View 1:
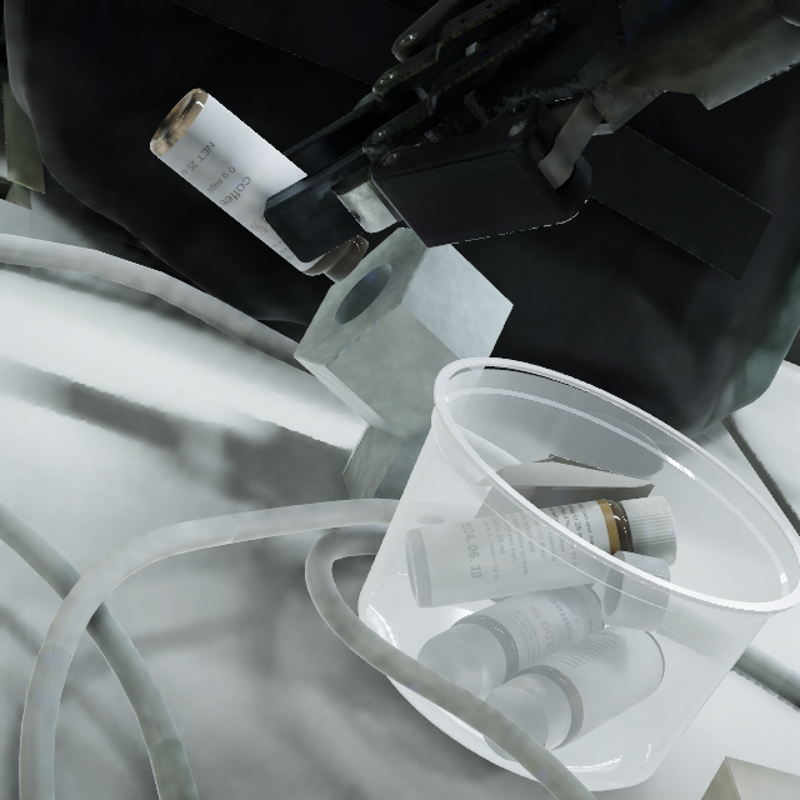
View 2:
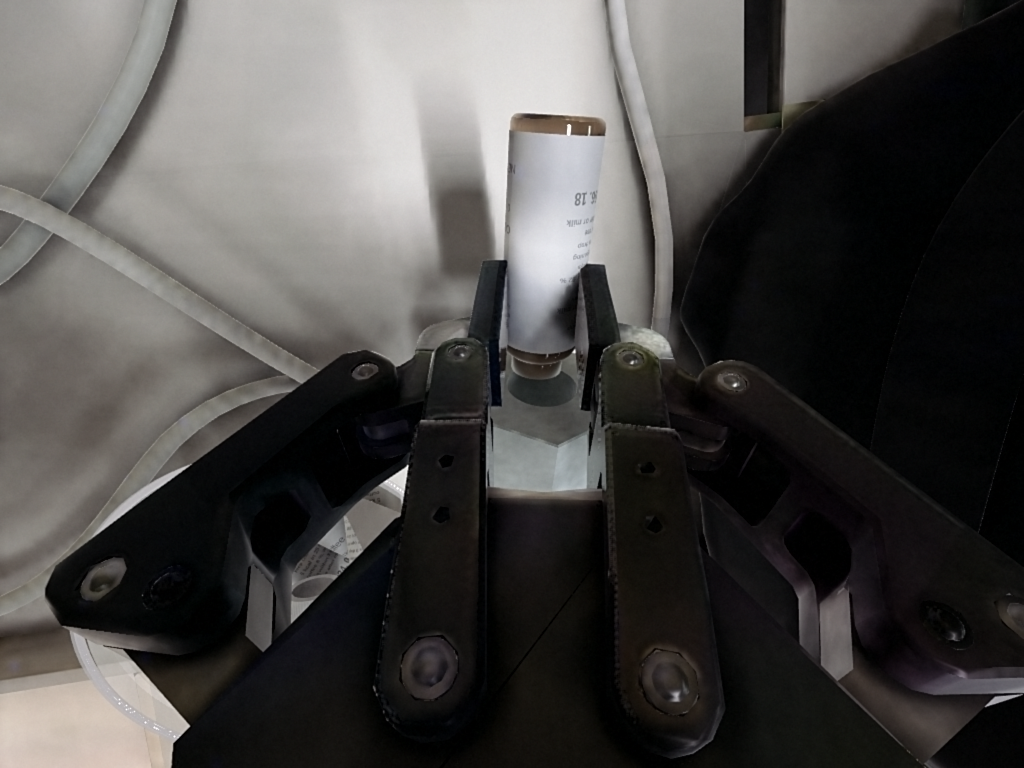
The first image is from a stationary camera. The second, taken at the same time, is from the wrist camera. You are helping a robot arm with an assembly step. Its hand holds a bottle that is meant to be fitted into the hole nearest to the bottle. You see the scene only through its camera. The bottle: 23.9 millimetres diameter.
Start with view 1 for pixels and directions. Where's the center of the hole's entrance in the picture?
(363, 294)

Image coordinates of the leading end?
(351, 261)

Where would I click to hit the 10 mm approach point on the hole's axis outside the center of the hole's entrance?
(340, 273)

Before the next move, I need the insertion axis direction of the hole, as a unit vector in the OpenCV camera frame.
[0.69, 0.63, 0.36]

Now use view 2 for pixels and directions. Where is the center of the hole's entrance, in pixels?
(541, 385)

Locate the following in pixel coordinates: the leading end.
(536, 367)

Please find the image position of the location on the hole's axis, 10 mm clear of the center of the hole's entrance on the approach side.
(544, 360)

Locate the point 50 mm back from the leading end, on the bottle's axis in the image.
(551, 202)

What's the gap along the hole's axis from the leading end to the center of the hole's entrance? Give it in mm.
11.8 mm

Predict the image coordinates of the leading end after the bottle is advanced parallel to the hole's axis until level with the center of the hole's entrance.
(533, 396)

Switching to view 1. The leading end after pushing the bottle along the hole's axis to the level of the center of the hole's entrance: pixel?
(378, 286)

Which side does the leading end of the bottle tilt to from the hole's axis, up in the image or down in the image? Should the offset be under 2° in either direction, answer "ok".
up

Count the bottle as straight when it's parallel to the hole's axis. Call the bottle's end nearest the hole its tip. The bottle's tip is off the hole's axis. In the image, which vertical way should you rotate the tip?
Down

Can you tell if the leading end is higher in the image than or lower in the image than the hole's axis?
higher

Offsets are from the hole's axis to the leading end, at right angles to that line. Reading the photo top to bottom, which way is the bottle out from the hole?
Toward the top

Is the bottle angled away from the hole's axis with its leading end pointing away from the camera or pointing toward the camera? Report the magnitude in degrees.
toward, 2°

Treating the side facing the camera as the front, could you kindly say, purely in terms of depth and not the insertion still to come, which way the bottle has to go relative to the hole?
Toward the back

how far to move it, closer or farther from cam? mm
farther, 6.0 mm

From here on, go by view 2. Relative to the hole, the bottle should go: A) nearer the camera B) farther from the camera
B
